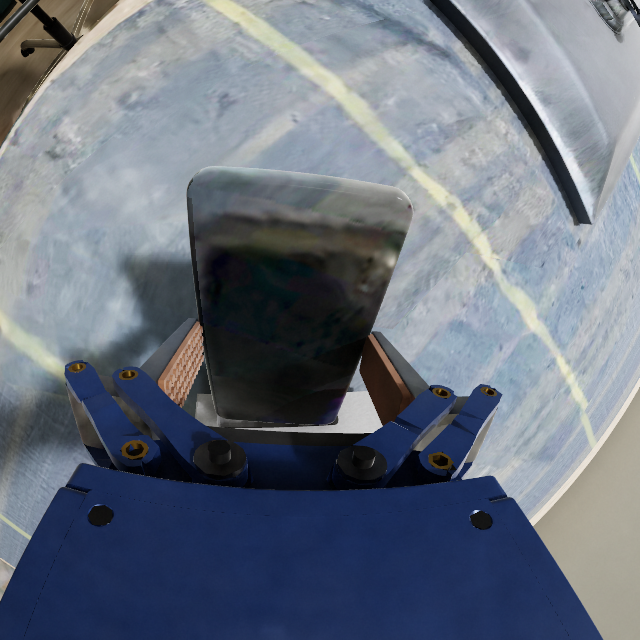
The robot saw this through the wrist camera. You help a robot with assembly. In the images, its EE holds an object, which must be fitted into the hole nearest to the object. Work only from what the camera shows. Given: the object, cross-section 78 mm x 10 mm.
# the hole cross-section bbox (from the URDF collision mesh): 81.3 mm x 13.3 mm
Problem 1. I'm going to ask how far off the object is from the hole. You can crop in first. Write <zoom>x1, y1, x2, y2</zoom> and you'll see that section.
<zoom>100, 70, 480, 450</zoom>
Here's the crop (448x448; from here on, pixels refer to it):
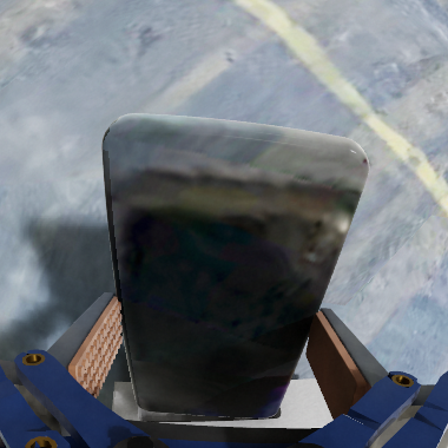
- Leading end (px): (206, 410)
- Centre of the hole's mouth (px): (210, 411)
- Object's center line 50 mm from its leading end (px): (211, 359)
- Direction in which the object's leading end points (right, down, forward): [-0.15, 0.70, 0.70]
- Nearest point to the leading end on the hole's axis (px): (210, 410)
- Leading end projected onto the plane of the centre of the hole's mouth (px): (206, 411)
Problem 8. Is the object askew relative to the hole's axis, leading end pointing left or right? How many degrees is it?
0°
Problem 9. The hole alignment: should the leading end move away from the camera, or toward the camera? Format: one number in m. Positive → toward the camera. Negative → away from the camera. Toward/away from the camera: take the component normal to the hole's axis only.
-0.0005
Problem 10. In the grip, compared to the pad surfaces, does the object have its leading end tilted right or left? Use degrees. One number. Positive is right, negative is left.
0
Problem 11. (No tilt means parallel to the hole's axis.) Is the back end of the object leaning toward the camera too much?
Yes
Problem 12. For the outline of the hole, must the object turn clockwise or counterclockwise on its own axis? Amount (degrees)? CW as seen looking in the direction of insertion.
Counterclockwise, 6°
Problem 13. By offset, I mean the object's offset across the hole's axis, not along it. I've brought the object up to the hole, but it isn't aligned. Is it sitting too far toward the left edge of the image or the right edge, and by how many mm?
The left edge, 2.1 mm
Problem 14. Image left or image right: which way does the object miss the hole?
Image left
